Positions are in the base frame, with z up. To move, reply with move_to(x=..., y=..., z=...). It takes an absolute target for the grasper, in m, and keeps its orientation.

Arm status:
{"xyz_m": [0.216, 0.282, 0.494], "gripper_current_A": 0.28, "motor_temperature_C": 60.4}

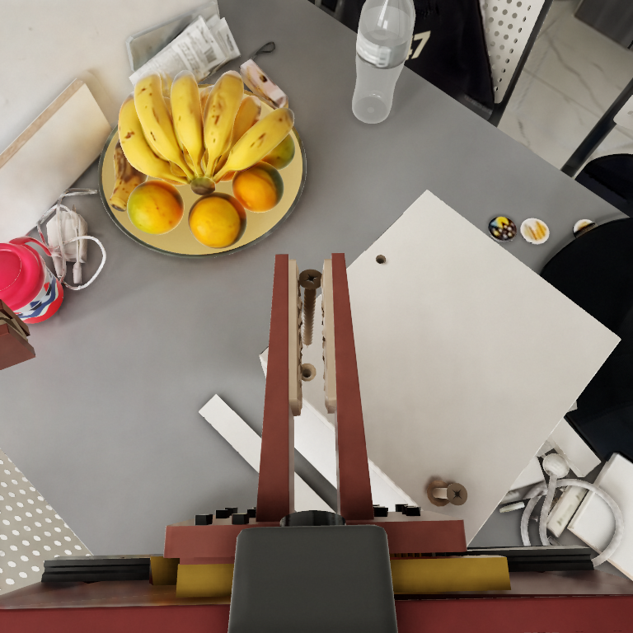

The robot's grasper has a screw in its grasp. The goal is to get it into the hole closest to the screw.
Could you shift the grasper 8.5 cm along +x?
move_to(x=0.301, y=0.282, z=0.494)
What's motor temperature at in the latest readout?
60.4 C
